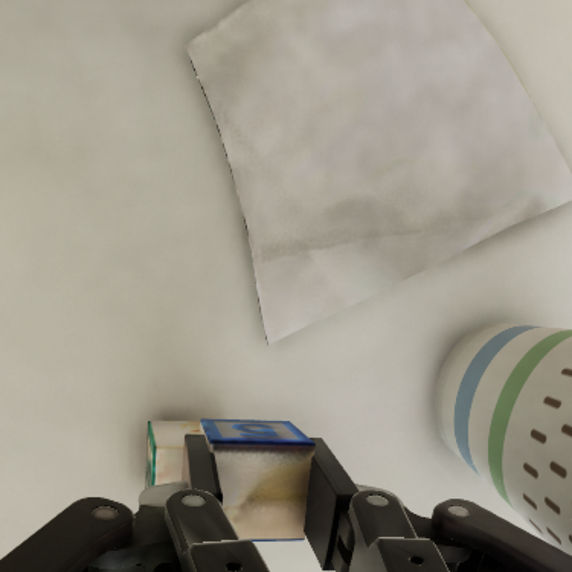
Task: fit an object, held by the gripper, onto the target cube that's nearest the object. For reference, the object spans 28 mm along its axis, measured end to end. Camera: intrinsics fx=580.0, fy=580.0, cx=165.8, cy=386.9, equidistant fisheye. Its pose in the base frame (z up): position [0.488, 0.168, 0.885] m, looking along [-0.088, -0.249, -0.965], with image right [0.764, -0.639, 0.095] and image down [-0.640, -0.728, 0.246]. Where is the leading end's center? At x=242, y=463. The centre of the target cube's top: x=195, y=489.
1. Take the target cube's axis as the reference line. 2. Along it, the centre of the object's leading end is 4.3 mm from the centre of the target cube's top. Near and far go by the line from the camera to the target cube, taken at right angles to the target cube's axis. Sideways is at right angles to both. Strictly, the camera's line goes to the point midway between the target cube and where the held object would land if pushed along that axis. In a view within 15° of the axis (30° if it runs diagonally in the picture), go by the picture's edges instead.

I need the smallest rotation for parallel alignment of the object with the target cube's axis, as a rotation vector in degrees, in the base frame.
[6, -1, 0]
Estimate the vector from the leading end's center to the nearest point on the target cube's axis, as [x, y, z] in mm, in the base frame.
[-17.1, 1.4, 0.0]
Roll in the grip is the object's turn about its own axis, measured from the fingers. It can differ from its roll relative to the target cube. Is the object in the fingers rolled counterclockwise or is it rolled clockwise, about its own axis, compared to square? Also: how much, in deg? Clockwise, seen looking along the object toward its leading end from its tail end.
0°
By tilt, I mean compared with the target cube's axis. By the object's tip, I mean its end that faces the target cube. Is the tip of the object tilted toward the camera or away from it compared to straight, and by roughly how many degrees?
Away from the camera, 7°
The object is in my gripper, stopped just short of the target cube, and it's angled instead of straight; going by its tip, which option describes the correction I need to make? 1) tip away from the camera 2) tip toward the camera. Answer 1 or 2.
2
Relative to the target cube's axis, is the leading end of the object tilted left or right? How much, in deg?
1° right
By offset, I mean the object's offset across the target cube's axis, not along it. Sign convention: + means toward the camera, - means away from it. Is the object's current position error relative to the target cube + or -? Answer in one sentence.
The error is +.
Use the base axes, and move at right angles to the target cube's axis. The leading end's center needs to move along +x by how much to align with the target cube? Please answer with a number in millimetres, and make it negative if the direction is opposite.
-17.1
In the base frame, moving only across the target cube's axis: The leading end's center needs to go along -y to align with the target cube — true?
No
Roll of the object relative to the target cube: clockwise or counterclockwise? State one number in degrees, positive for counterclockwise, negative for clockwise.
0
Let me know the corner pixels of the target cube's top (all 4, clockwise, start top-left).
x=152, y=447, x=243, y=447, x=235, y=527, x=149, y=528
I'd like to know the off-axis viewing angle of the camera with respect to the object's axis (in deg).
19
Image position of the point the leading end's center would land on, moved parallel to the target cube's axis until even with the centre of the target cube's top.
x=239, y=458
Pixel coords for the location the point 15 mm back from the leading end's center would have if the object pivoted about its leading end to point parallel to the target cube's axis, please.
x=253, y=482
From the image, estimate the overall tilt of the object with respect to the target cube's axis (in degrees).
7
